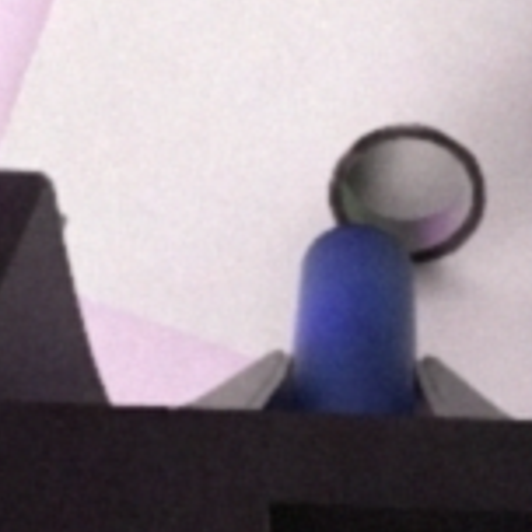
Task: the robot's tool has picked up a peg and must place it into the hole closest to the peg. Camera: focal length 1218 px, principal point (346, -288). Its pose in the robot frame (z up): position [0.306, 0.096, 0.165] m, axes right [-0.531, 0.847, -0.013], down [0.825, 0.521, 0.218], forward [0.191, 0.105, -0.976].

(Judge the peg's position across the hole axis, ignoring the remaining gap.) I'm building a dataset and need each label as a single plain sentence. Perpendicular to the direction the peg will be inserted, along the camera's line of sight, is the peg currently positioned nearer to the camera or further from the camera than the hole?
It is positioned further from the camera.

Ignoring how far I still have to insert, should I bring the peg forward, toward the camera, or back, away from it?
I should bring it forward.

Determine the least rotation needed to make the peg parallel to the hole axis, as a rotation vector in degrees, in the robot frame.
[-3, 2, 0]

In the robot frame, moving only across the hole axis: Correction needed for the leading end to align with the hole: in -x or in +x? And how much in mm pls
13 mm -x

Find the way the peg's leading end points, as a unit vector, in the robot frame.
[0.04, 0.05, -1.00]

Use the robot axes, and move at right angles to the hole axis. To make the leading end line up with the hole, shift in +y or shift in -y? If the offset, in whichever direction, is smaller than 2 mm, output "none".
none

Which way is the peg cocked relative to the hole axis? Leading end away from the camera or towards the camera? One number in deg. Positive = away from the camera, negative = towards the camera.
4

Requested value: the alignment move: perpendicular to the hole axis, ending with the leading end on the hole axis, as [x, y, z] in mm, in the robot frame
[-12.9, 0.0, 0.0]

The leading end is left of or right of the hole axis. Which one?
Left

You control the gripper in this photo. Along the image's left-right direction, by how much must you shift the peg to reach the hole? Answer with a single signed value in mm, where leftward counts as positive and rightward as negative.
-7 mm

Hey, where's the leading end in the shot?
(357, 274)

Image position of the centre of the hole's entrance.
(407, 197)

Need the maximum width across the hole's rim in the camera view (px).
131

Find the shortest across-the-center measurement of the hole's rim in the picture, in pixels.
115

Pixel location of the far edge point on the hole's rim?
(408, 254)

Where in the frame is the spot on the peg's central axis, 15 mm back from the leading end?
(354, 346)

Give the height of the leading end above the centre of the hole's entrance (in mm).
2

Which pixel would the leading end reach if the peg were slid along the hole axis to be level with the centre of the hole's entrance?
(357, 265)

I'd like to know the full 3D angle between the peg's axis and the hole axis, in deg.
4
